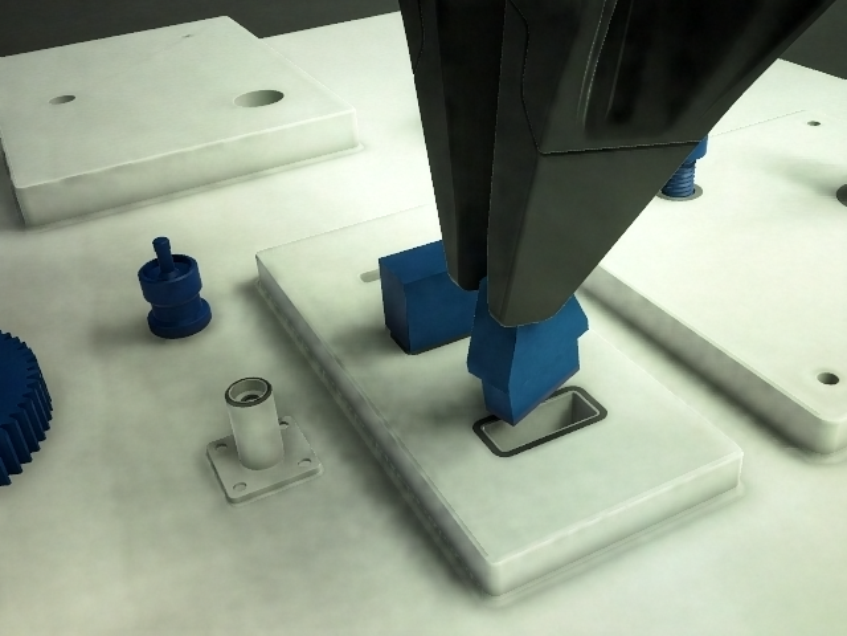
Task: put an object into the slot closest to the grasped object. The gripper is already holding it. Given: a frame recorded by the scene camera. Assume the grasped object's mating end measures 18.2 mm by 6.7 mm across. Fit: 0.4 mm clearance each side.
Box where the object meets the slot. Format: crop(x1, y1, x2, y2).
crop(440, 270, 660, 490)
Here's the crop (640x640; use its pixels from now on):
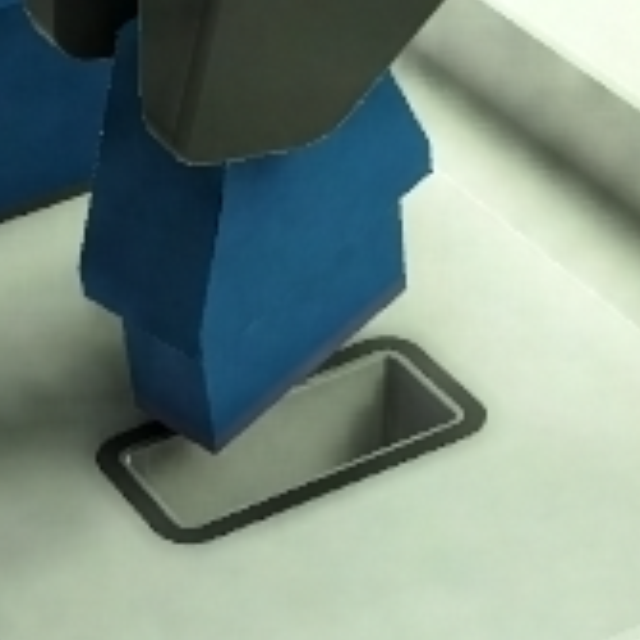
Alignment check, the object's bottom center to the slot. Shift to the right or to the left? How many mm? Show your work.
Bottom at (273, 346), slot at (291, 435)
Gap along the axis ≈ 3.0 mm
Pushed straight in, it lands at (273, 384)
Its miss has a component of 18.6 px to the left
Scale that way ≈ 16.19 px/mm
Offset = 18.6 / 16.19 = 1.1 mm
Answer: 1.1 mm right
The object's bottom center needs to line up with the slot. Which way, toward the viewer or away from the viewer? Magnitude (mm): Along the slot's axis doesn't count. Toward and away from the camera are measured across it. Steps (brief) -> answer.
Bottom at (273, 346), slot at (291, 435)
Gap along the axis ≈ 3.0 mm
Pushed straight in, it lands at (273, 384)
Its miss has a component of 50.1 px away from the viewer
Scale that way ≈ 10.15 px/mm
Offset = 50.1 / 10.15 = 4.9 mm
Answer: 4.9 mm toward
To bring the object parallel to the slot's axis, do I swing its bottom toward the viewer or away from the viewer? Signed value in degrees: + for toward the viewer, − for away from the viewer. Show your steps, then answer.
If it were straight, the object would be seen about 53° from end-on
It's seen about 46° from end-on
Its rear end leans 53 - 46 = 7° toward the viewer, so its bottom points away from the viewer
Answer: 7
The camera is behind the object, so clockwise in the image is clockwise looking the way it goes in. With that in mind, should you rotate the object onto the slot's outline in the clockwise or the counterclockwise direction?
Rotate it in the clockwise direction.
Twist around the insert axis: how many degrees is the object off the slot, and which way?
16°, counterclockwise
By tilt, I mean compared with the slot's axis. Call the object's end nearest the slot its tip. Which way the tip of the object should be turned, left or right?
It should be turned to the left.
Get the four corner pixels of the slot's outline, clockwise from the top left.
(122, 454), (389, 351), (460, 415), (186, 525)
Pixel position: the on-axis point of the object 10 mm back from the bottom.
(259, 226)
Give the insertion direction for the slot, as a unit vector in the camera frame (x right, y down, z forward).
[0.07, 0.84, 0.54]
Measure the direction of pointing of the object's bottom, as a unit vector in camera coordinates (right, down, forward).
[0.16, 0.77, 0.62]
